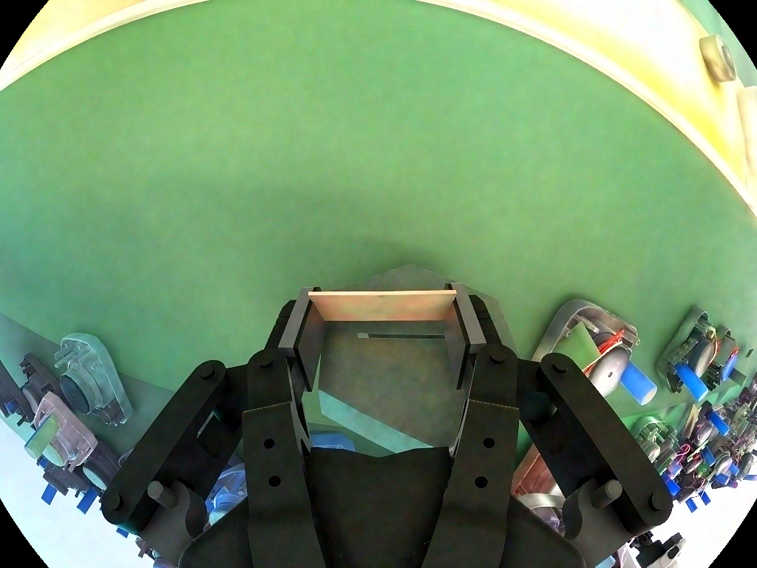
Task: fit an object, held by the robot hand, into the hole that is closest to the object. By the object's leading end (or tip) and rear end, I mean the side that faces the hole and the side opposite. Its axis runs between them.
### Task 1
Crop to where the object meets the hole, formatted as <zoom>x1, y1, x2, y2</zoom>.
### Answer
<zoom>170, 80, 540, 450</zoom>
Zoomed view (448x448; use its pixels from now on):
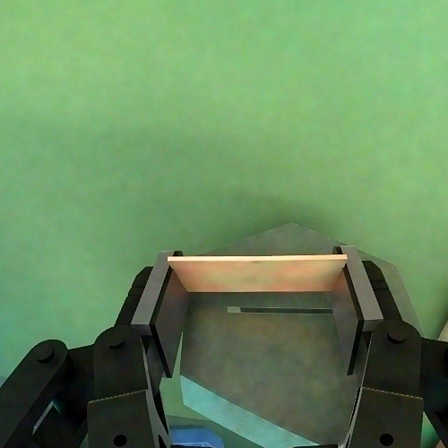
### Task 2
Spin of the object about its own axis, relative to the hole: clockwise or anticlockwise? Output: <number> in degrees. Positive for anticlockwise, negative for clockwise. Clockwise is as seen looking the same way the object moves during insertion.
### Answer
-4
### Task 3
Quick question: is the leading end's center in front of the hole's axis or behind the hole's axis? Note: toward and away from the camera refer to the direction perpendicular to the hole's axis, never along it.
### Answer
In front
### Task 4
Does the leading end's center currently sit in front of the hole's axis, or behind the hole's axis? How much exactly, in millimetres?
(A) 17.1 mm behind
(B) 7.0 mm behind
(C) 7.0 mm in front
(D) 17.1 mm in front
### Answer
C
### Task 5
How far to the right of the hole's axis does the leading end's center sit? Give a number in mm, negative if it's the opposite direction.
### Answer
-19.8
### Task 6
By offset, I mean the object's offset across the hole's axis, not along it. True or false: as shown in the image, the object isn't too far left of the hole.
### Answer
False
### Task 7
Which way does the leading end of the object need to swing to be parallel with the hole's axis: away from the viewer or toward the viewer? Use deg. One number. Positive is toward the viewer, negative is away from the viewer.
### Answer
23
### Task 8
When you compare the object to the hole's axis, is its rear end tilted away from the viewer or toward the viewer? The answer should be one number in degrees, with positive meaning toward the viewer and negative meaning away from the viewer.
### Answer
23
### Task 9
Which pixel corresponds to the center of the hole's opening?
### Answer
(310,311)
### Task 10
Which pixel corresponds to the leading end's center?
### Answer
(258,290)
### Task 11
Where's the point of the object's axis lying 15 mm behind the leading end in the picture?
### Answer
(255,273)
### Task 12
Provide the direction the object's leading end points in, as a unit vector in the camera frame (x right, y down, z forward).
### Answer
[0.08, 0.46, 0.89]
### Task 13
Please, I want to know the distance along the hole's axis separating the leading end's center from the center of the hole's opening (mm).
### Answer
11.7
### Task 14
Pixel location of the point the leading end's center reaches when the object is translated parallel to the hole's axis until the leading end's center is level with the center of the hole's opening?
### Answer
(254,311)
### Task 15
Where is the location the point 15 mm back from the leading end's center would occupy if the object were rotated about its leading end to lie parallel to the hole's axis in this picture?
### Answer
(264,259)
